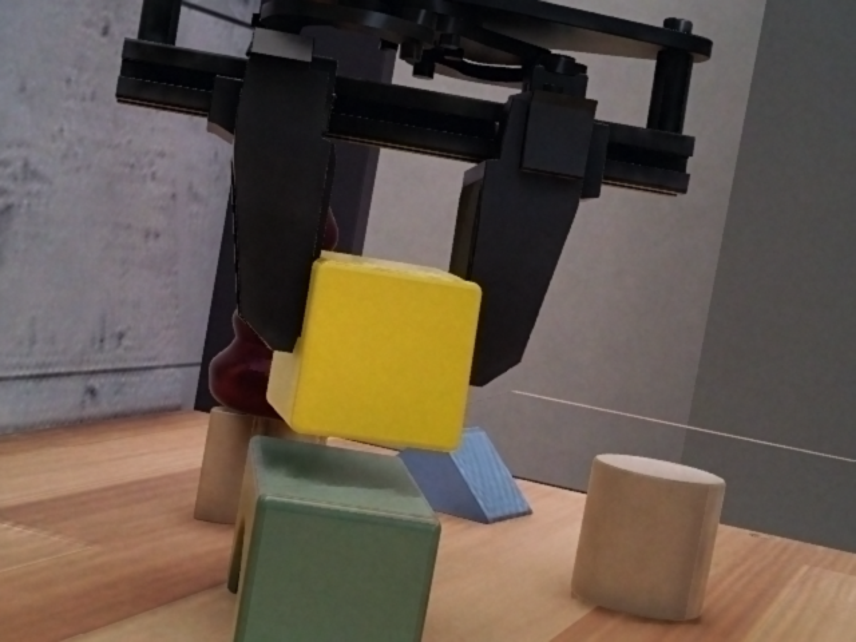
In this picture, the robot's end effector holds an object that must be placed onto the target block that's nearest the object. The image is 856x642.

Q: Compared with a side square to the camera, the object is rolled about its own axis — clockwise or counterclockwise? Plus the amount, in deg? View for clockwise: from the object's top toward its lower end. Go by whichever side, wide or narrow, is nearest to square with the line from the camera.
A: Counterclockwise, 13°
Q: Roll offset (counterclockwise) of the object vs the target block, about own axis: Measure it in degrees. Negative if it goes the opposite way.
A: +7
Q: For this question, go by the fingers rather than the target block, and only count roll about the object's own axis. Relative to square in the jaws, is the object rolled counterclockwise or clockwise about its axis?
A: Counterclockwise
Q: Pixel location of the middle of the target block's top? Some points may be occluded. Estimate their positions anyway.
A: (338, 472)
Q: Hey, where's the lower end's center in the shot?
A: (358, 428)
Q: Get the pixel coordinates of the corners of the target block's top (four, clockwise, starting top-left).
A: (250, 432), (403, 455), (444, 520), (258, 493)
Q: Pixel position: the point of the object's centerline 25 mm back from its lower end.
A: (382, 287)
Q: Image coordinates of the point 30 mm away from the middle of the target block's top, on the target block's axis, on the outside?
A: (367, 303)
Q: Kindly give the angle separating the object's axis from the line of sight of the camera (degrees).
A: 81°
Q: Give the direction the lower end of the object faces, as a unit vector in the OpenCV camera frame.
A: [-0.17, 0.98, 0.08]
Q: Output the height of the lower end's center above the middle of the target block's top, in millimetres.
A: 8.3 mm
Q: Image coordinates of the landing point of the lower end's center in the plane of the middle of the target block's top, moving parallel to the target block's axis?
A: (350, 474)
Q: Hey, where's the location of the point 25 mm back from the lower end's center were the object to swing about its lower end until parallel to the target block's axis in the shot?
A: (382, 287)
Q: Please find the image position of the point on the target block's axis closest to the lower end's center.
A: (346, 426)
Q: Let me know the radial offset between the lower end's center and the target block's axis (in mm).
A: 2.2 mm
